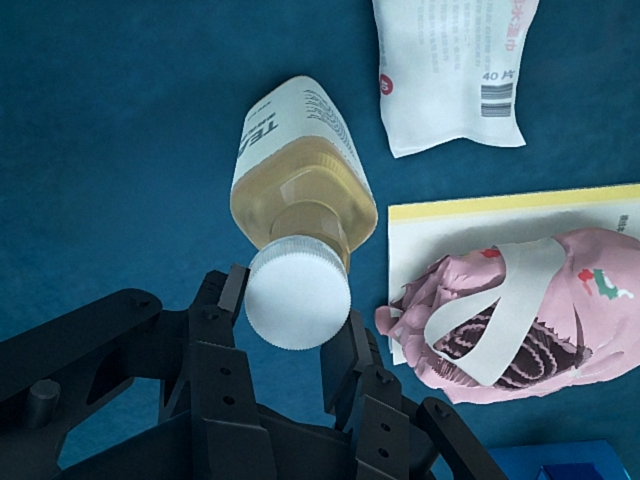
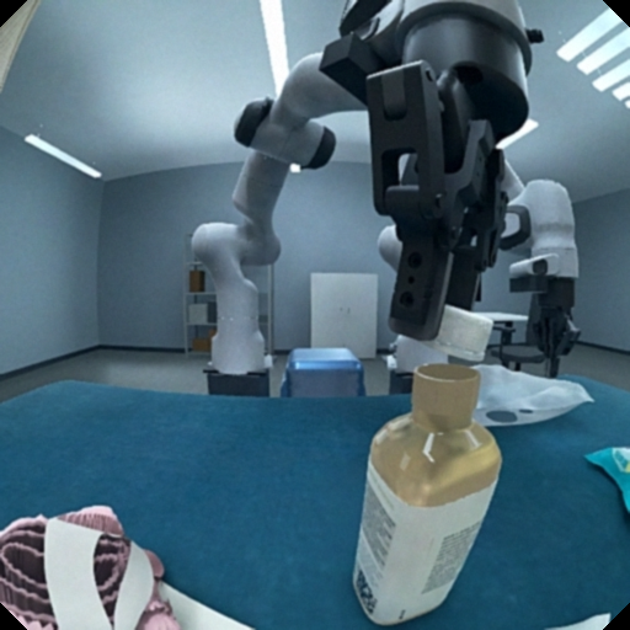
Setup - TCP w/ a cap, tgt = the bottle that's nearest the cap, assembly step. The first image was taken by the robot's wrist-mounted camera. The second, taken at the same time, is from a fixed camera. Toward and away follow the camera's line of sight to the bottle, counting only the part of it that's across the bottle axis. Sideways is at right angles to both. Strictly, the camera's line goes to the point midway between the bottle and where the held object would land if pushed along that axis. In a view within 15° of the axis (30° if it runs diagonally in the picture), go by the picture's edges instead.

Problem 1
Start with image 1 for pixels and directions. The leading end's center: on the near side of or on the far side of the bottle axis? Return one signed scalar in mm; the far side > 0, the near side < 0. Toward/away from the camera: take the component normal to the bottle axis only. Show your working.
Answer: Image 1: leading end at (296, 284), bottle at (309, 264)
Image 2: leading end at (446, 346), bottle at (447, 371)
Let g be the gap along the axis, d the offset away from image 1's camera, and s the offset to the right in image 1
s ≈ -5.4 mm
In image 1 it looks 6.7 mm out along the axis: 0.56 g + 0.83 d + 0.02 s = 6.7
In image 2 it looks 11.6 mm out along the axis: 0.97 g - 0.03 d - 0.25 s = 11.6
Solving: g = 10.6 mm, d = 1.1 mm
So: 1.1

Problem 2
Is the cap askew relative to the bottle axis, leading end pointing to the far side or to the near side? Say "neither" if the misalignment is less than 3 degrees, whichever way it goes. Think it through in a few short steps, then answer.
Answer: Leading end at (296, 284)
10 mm back along its center line: (297, 294)
If it were straight, that would be at (297, 300)
The difference has a component of 5.9 px to the near side
At about 2.23 px/mm, that's 5.9 / 2.23 = 2.6 mm
Its tail end leans asin(2.6 / 10) = 15° that way, so its leading end points to the far side
So: Far side

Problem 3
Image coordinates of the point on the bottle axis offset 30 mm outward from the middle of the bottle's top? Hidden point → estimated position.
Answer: (314, 314)

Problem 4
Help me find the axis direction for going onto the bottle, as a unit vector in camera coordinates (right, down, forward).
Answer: [-0.06, -0.52, 0.85]

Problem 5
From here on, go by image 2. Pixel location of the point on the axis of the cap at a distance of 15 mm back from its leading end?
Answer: (455, 316)

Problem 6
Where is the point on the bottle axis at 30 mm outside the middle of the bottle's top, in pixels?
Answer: (451, 306)

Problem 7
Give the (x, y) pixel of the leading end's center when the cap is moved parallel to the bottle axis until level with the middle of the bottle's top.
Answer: (444, 368)

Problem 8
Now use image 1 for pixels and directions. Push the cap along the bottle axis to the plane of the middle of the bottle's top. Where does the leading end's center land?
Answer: (296, 267)

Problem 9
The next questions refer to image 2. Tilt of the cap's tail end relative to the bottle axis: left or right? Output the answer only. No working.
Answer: Right

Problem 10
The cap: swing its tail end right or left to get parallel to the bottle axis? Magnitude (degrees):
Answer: Left, 15 degrees
